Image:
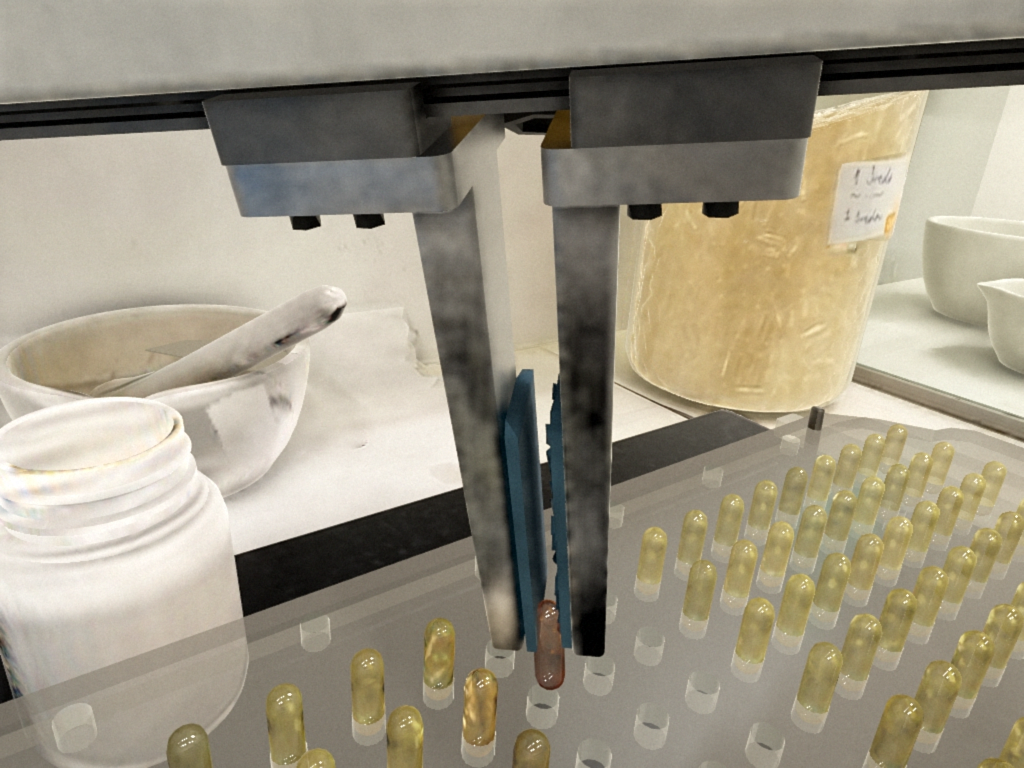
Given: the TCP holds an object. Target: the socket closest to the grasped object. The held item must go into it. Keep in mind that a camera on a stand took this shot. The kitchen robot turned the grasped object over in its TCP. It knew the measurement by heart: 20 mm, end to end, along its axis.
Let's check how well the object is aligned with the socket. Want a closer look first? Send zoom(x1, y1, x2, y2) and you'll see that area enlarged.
zoom(500, 560, 670, 730)
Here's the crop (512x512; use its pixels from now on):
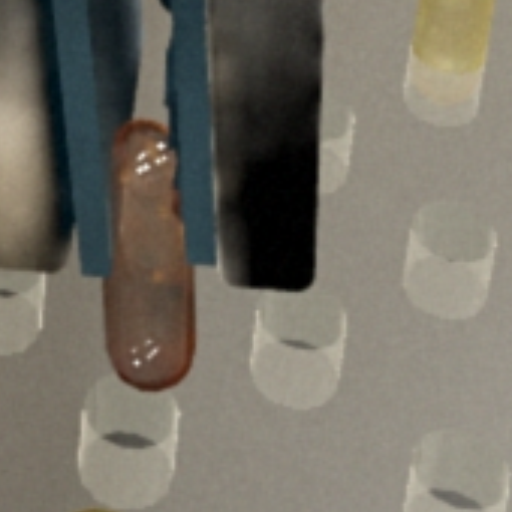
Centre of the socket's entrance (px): [131, 409]
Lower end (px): [152, 381]
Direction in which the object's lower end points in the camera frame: [0.05, 0.96, 0.27]
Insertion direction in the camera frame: [-0.06, 0.93, 0.38]
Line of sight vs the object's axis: 49.8 degrees
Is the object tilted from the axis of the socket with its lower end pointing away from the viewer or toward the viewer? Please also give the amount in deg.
Toward, 5.7 degrees
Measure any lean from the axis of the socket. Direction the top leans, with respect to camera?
Away from the camera.
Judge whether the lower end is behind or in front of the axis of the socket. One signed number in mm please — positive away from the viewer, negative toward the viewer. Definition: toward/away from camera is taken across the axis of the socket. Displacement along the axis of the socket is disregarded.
+1
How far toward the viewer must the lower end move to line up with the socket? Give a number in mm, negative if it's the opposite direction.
+1
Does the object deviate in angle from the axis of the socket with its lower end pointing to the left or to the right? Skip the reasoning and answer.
Right
